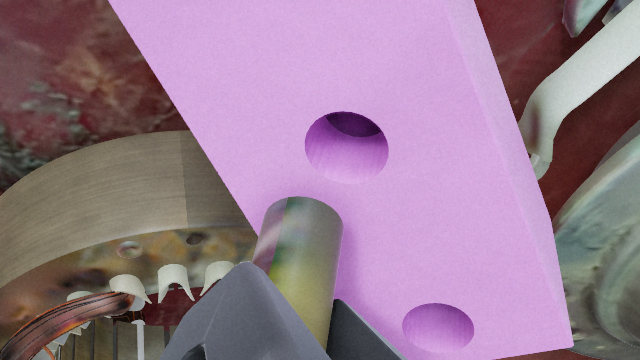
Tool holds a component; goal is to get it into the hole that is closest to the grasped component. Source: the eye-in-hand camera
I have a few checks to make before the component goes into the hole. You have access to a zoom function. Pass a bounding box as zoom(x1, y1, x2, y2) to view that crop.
zoom(160, 50, 450, 340)
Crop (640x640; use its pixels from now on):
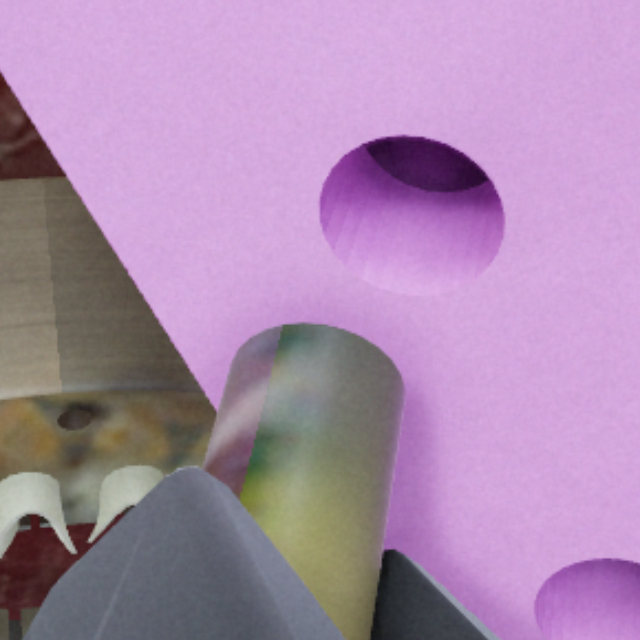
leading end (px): [317, 384]
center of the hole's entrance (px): [410, 218]
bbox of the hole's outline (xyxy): [319, 135, 504, 295]
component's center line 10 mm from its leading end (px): [295, 491]
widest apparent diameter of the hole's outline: 187 px
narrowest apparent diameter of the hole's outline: 157 px
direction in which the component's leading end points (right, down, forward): [0.14, -0.69, 0.71]
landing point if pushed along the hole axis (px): [347, 292]

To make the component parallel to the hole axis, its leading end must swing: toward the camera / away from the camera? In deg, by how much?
away, 8 degrees

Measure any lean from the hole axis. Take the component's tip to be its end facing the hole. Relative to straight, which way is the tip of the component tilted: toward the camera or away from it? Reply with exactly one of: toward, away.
toward

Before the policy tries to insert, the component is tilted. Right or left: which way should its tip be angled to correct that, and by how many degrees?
Right, 4 degrees

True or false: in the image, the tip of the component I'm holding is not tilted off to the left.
False

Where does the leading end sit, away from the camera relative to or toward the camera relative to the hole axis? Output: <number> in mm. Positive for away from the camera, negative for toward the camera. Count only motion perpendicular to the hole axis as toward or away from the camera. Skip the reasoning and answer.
8.6

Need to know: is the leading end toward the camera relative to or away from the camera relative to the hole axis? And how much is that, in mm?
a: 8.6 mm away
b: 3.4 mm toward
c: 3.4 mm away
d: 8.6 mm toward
a

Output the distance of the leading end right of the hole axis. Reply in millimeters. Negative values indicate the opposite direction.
-3.1

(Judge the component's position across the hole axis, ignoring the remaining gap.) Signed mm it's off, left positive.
3.1 mm
